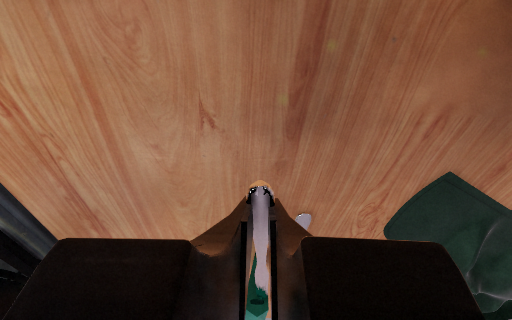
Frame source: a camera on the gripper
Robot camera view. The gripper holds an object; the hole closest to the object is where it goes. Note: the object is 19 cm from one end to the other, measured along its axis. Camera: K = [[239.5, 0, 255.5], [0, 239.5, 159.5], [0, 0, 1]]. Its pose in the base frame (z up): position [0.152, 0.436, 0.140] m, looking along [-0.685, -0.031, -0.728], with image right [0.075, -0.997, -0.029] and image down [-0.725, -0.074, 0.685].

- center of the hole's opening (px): (257, 301)
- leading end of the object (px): (262, 298)
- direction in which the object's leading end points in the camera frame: [0.02, 0.70, 0.71]
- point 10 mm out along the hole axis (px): (257, 298)
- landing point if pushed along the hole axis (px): (261, 299)
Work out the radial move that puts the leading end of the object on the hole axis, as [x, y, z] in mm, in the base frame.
[0.0, 4.9, 2.2]
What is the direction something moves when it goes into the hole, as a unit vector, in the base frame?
[-1.00, 0.00, 0.00]
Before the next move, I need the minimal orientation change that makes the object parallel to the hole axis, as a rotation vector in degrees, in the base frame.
[0, 2, -5]
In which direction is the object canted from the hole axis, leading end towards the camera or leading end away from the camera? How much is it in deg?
away, 3 degrees
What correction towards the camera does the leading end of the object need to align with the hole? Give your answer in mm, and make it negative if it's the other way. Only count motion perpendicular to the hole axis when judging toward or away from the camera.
3.4
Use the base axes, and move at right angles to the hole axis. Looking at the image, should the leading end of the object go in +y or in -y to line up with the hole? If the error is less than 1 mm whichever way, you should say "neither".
+y
